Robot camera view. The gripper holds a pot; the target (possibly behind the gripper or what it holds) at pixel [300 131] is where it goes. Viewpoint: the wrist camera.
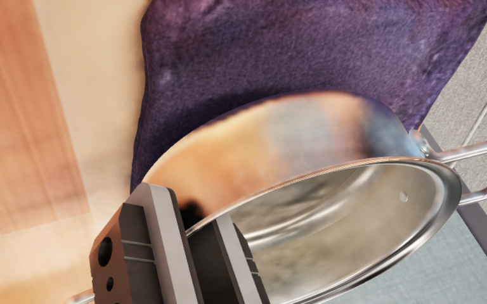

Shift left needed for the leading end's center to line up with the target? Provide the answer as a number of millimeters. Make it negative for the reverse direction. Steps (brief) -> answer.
Leading end at x=265, y=174, target at x=300, y=131
Gap along the axis ≈ 11.5 mm
Pushed straight on, it lands at x=252, y=147
Its miss has a component of 49.8 px left
Scale that way ≈ 3.06 px/mm
Offset = 49.8 / 3.06 = 16.3 mm
=> -16.3
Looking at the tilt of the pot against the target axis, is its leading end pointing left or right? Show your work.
Leading end at x=265, y=174
30 mm back along its center line: x=300, y=260
If it were straight, that would be at x=304, y=256
The difference has a component of 5.1 px left
At about 3.51 px/mm, that's 5.1 / 3.51 = 1.5 mm
Its back end leans asin(1.5 / 30) = 3° that way, so its leading end points right
=> right
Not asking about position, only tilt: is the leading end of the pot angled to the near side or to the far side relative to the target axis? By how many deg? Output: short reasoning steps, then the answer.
If it were straight, the pot would be seen about 59° from end-on
It's seen about 62° from end-on
Its back end leans 62 - 59 = 3° to the far side, so its leading end points to the near side
=> near side, 3°
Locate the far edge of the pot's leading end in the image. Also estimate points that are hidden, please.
x=293, y=219
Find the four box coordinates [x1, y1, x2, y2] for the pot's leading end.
[135, 84, 387, 241]
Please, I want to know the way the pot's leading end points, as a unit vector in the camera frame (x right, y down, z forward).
[-0.31, -0.79, 0.52]
